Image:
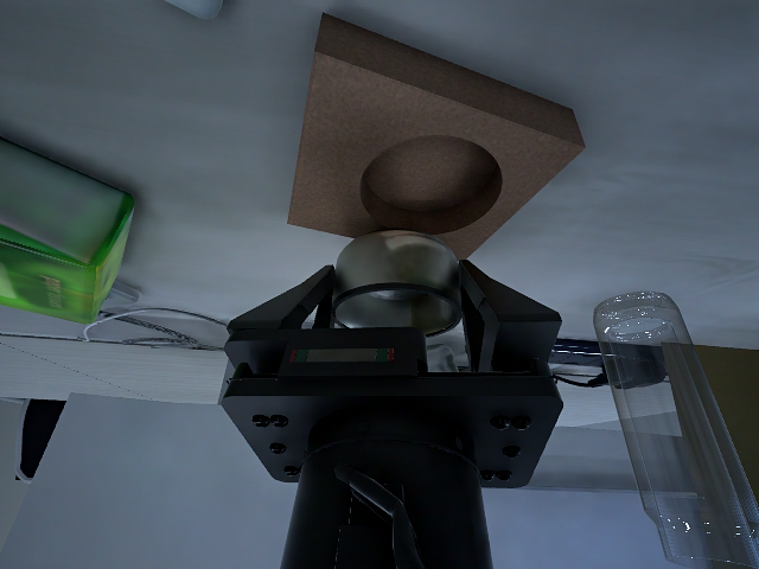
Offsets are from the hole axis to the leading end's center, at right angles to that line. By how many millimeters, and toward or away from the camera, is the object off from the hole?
38.8 mm away from the camera.
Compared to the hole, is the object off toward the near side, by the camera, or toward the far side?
Toward the far side, 38.8 mm.
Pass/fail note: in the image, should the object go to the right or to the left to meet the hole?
To the right
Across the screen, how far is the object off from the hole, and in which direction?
18.2 mm to the left
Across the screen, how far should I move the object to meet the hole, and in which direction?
18.2 mm to the right
